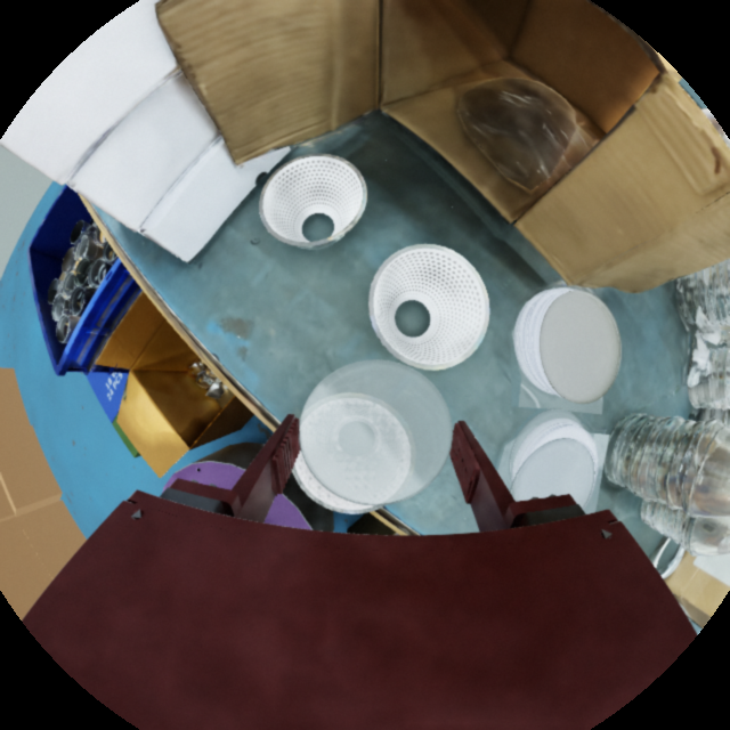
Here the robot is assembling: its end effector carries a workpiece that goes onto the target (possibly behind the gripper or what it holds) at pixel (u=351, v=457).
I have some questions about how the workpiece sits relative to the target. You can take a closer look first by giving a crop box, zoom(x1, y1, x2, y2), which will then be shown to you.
zoom(240, 220, 580, 560)
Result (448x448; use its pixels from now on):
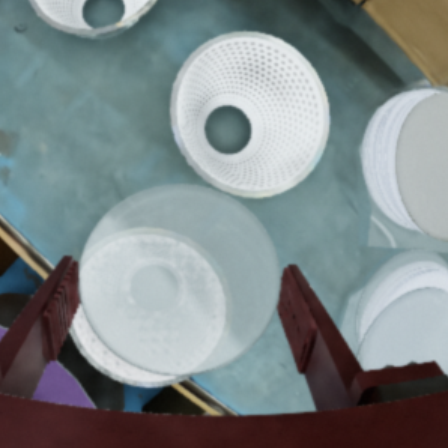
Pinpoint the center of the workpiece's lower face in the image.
(179, 286)
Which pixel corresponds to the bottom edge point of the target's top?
(147, 388)
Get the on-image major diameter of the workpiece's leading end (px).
200
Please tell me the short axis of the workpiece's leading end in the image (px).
189
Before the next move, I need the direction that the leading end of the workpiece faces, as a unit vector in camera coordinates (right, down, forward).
[0.04, -0.06, 1.00]
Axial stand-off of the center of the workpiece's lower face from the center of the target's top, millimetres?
10.8 mm
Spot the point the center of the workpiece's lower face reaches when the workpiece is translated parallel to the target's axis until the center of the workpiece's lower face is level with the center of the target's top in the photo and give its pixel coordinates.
(179, 280)
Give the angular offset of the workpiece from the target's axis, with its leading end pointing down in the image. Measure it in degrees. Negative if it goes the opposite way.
-5
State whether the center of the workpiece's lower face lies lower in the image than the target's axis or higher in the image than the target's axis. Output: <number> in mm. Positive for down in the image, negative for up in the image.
-14.8
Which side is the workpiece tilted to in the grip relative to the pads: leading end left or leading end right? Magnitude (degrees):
Hard to tell from this view: somewhere between 19° left and 32° right. I'd look again from closer, or from another side.
